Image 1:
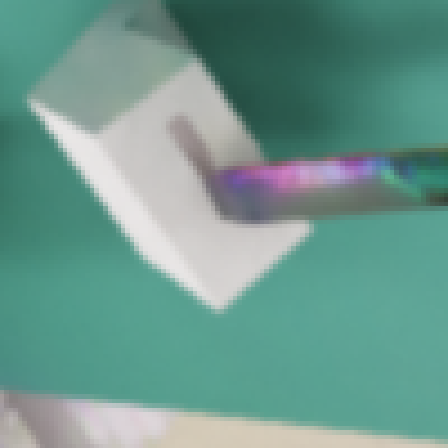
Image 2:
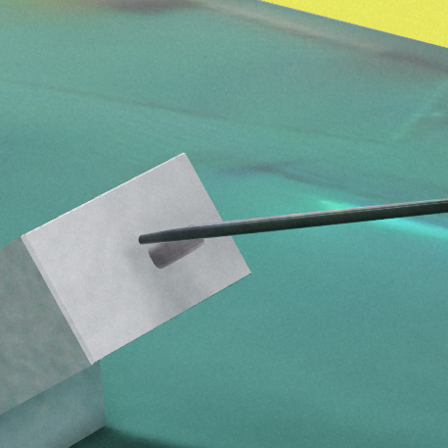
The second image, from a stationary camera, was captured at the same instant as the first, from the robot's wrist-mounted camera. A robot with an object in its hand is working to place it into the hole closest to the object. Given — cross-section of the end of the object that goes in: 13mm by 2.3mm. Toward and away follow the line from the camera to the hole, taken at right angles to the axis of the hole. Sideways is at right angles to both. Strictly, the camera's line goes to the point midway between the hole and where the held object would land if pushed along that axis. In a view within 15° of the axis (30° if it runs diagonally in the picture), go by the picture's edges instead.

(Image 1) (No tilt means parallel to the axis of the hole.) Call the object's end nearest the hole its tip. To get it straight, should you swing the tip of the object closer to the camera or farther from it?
farther

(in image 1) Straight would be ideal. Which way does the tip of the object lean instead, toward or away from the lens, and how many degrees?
Toward the lens, 3°

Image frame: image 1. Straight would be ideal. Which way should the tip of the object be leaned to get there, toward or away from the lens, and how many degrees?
Away from the lens, 3°

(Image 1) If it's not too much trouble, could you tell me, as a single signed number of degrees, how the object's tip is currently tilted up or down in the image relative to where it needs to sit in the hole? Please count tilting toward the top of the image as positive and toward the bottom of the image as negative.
-20°

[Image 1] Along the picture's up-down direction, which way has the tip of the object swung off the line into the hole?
Downward

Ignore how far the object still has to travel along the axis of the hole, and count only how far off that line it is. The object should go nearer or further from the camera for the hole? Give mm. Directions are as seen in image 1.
Nearer, 8 mm.

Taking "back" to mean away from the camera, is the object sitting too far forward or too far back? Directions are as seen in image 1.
too far back

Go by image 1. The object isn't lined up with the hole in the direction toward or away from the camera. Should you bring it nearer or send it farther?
Nearer

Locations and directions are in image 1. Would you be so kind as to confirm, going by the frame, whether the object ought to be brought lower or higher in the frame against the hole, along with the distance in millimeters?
Higher, 7 mm

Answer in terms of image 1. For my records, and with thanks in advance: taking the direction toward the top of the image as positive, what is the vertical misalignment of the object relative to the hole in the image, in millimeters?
-7 mm

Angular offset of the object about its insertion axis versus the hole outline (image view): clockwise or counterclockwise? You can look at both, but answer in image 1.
clockwise
